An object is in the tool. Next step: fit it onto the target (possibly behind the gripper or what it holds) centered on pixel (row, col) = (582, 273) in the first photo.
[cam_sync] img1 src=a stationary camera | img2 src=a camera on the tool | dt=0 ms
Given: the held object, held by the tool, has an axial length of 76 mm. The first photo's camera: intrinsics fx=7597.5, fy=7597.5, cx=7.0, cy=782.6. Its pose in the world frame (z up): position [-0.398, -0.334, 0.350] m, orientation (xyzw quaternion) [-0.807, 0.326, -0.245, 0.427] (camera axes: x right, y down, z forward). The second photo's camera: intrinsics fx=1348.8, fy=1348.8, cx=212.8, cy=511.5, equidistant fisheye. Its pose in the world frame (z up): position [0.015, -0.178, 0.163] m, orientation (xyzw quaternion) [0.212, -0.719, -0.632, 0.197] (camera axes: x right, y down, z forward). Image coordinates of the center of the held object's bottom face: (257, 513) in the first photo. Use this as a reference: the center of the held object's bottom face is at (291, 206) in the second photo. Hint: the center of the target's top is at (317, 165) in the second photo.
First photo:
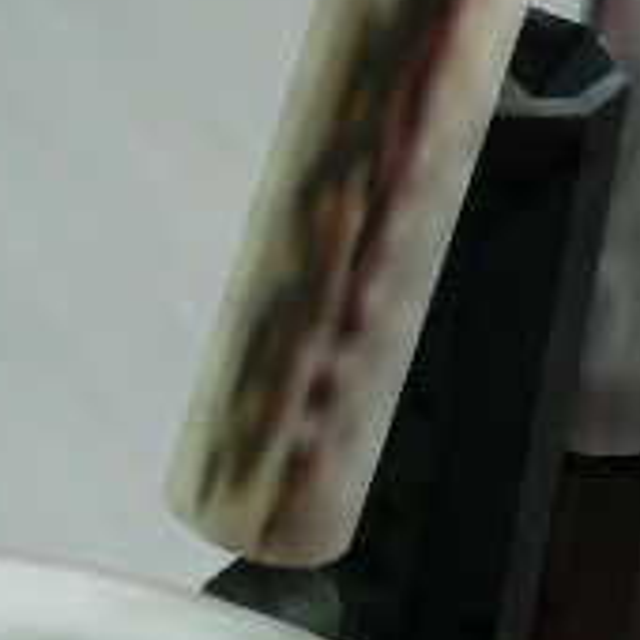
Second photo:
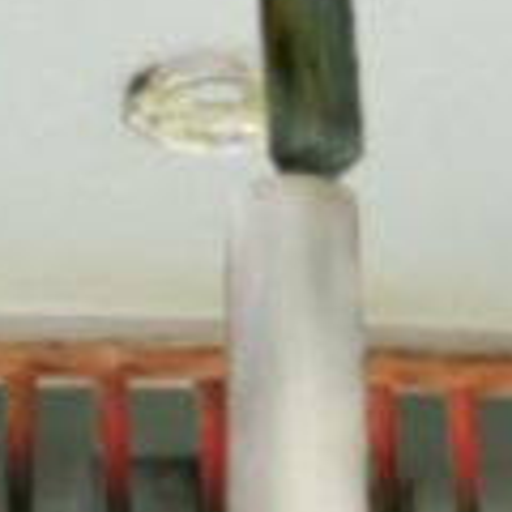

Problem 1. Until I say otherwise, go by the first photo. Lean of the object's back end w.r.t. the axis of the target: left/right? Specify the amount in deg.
8 degrees right
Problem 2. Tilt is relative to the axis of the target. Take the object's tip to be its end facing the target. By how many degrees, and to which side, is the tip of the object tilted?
8° to the left
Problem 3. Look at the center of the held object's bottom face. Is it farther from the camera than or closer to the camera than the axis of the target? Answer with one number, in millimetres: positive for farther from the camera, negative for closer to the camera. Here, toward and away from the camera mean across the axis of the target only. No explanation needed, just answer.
2.5
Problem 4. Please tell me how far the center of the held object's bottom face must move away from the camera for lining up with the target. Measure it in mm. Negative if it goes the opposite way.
-2.5
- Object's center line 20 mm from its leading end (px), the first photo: (344, 241)
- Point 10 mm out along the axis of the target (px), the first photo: (295, 444)
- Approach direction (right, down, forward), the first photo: [-0.12, 0.85, 0.51]
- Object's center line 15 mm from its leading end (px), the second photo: (294, 354)
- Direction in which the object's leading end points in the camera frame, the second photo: [0.00, -0.97, 0.26]
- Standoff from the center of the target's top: 3.4 mm
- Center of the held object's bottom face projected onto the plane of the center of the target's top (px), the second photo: (290, 172)
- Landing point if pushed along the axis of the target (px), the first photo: (249, 559)
